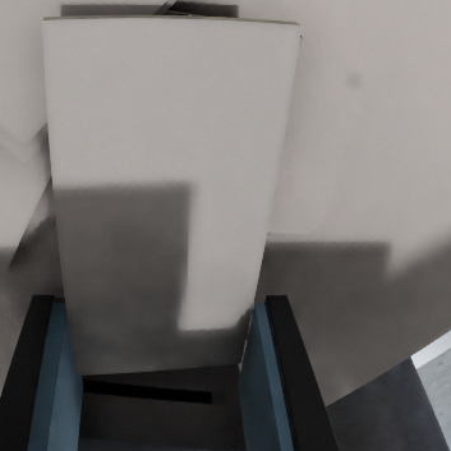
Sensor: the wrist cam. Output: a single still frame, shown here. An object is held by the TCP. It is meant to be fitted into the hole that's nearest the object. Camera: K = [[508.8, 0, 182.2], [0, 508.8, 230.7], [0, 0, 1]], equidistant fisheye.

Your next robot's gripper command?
Swing the object's tail end 8° right and 3° away from the camera, pivoting on its leading end. Roll it 6° clockwise, as seen from its tail end. Shift the object 3.4 mm left and 3.9 mm away from the camera. Then guide it straight in.
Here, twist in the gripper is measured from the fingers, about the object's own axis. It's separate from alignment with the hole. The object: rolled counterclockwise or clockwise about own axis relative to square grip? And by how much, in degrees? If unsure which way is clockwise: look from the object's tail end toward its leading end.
6° counterclockwise
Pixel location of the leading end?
(158, 366)
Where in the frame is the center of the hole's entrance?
(137, 391)
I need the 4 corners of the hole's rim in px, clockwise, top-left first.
(61, 376), (211, 392), (212, 403), (59, 388)
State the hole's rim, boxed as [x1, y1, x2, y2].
[59, 376, 212, 403]
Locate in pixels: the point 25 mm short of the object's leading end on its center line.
(162, 280)
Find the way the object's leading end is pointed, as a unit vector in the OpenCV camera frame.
[-0.06, 0.81, 0.58]
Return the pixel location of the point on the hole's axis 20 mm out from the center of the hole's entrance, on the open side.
(150, 336)
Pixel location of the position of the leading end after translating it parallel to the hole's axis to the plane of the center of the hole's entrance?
(147, 407)
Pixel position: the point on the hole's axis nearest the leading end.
(146, 350)
